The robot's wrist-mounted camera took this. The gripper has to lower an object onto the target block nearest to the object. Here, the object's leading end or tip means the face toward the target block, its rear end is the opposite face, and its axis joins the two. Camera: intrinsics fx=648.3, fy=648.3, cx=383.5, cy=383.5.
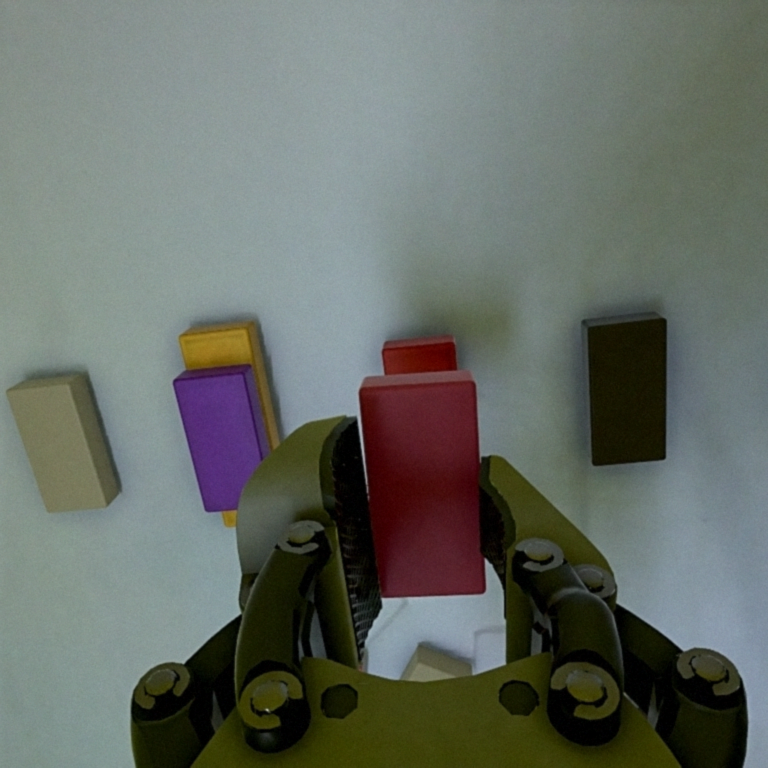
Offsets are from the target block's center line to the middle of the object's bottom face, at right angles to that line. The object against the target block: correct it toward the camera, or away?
away

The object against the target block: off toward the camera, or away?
toward the camera

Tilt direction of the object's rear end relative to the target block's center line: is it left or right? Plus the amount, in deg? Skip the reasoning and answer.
0 deg

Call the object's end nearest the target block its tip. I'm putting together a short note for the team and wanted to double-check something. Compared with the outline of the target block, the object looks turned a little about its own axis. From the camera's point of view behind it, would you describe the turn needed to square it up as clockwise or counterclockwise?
Counterclockwise

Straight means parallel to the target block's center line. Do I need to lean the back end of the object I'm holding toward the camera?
No.
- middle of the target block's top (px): [425, 416]
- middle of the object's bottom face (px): [424, 476]
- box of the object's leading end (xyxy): [362, 368, 482, 574]
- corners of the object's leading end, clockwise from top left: [362, 375], [472, 368], [482, 570], [381, 574]
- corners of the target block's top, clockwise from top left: [380, 349], [455, 341], [468, 478], [397, 484]
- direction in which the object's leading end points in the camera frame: [0.06, -0.26, 0.96]
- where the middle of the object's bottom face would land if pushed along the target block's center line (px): [426, 377]
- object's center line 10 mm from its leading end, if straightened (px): [424, 494]
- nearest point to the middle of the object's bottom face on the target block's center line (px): [423, 528]
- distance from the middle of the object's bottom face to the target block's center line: 16.7 mm
